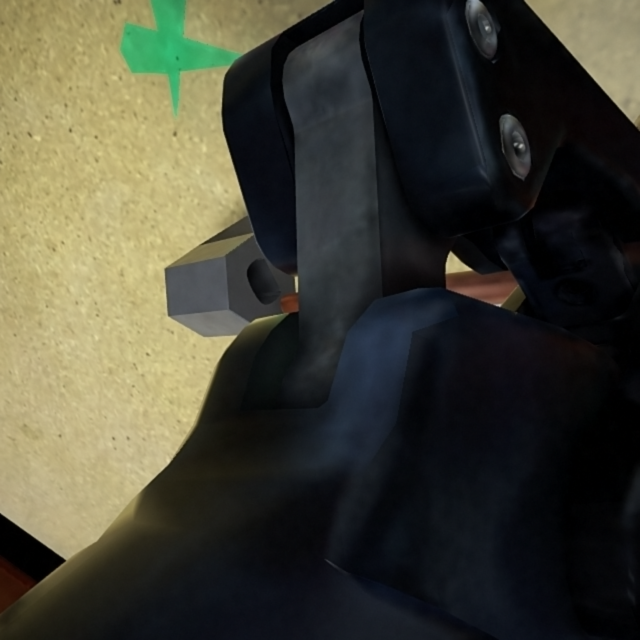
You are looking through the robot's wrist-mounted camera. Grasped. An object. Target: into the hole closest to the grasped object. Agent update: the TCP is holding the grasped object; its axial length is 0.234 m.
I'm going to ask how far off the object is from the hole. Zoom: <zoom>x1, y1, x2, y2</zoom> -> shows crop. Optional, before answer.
<zoom>190, 240, 380, 430</zoom>
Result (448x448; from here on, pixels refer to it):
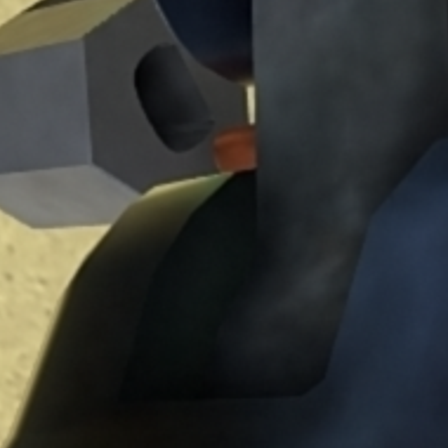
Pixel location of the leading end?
[223, 164]
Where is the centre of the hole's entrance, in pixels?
[171, 100]
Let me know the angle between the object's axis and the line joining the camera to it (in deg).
35
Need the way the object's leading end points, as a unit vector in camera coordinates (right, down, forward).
[-0.62, 0.05, 0.78]
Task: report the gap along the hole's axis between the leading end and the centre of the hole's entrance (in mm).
2.6
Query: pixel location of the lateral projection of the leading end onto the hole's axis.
[181, 98]
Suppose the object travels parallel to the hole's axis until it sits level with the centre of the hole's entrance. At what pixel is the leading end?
[212, 165]
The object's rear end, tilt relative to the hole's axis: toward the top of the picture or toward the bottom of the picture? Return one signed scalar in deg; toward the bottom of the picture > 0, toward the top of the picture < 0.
-1
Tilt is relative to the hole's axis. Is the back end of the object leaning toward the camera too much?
Yes
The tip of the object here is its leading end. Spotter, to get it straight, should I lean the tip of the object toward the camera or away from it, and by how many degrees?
Toward the camera, 6°
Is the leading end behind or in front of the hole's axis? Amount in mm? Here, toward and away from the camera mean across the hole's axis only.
6.7 mm behind
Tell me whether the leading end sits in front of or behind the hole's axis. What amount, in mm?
6.7 mm behind
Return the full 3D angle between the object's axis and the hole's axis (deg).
6
